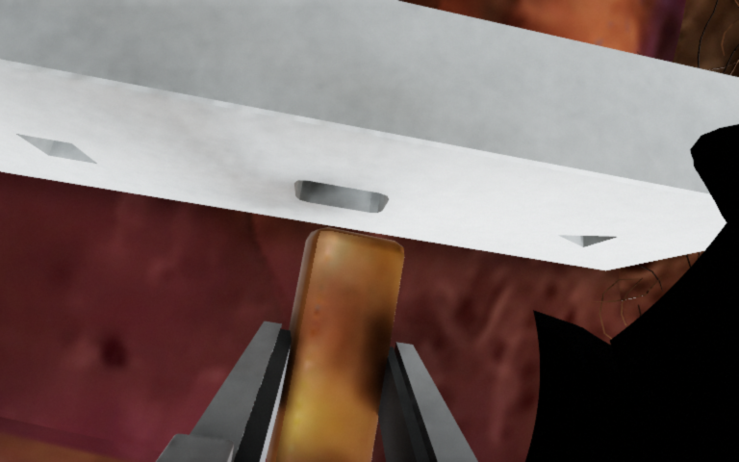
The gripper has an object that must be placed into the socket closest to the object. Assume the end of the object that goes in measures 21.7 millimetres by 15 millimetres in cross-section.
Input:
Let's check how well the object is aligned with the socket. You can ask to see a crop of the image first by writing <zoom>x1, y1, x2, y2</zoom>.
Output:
<zoom>180, 32, 610, 462</zoom>
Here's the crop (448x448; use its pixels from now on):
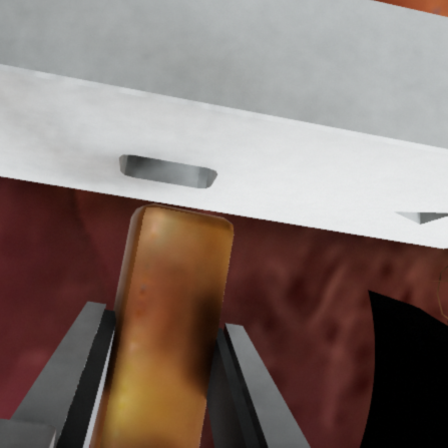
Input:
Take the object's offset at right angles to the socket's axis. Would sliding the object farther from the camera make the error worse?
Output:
No
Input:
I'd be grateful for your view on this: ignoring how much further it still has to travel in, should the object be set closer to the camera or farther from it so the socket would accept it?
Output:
farther
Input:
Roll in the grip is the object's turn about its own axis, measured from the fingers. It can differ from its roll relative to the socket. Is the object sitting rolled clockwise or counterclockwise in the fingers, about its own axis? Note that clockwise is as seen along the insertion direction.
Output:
clockwise
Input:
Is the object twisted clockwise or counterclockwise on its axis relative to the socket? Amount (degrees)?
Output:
clockwise, 11 degrees
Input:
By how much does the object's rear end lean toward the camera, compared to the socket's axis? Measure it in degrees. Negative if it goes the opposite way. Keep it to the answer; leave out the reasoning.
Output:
-8
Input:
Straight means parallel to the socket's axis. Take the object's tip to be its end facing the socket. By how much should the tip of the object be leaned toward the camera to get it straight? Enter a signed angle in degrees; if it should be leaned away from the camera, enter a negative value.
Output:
-8°
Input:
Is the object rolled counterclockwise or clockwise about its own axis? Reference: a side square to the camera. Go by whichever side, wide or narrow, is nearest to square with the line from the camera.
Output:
clockwise
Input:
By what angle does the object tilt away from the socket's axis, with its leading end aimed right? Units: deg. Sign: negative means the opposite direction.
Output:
2
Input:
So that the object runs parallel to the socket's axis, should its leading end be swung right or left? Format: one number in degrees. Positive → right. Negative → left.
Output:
-2
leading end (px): (184, 211)
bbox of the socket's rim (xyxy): [118, 152, 220, 190]
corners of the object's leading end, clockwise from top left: (134, 205), (145, 200), (237, 219), (215, 221)
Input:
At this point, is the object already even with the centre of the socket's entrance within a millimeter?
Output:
no
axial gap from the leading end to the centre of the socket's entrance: 11 mm
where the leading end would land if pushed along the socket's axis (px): (190, 167)
